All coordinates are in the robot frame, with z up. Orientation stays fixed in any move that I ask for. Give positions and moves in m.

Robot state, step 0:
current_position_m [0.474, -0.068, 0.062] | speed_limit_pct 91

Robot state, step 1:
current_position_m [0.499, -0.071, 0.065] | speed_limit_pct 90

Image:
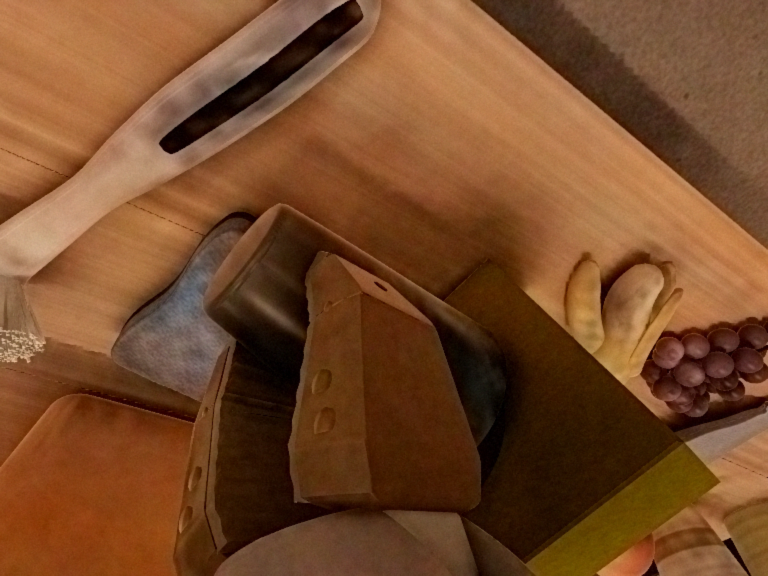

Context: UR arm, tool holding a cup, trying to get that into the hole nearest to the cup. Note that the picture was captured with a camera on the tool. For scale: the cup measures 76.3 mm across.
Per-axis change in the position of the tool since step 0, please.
[0.025, -0.003, 0.003]
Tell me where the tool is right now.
[0.499, -0.071, 0.065]
